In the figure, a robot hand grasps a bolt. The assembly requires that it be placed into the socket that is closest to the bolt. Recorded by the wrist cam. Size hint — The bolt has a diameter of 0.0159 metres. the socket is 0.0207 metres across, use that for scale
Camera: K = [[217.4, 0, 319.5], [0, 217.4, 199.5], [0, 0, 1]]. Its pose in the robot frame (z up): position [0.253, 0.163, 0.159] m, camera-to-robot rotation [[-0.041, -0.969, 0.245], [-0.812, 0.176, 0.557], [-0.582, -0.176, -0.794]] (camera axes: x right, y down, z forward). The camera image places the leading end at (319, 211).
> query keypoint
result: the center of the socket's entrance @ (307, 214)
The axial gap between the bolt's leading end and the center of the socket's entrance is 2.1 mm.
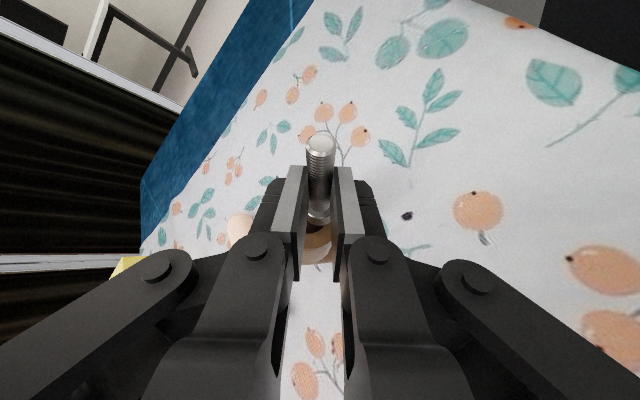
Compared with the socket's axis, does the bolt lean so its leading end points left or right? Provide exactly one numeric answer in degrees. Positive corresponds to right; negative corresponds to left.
5

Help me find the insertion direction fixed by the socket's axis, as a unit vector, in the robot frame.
[-0.26, 0.65, -0.71]

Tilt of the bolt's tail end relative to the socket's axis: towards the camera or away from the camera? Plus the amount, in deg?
Towards, 1°

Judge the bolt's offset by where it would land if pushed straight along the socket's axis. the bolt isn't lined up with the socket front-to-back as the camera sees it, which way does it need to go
forward, toward the camera

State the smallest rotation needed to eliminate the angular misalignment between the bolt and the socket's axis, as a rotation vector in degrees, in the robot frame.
[5, 1, -1]

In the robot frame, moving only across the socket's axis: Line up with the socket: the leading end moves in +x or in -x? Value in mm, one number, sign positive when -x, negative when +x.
0
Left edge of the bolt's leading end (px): (303, 209)
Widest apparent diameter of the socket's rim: 41 px
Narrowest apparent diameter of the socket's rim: 36 px
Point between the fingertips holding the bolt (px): (319, 196)
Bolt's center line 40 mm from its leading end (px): (320, 162)
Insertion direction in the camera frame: [-0.10, 0.49, 0.87]
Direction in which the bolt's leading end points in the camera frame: [-0.01, 0.48, 0.88]
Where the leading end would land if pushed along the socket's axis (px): (319, 213)
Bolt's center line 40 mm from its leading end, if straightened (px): (331, 161)
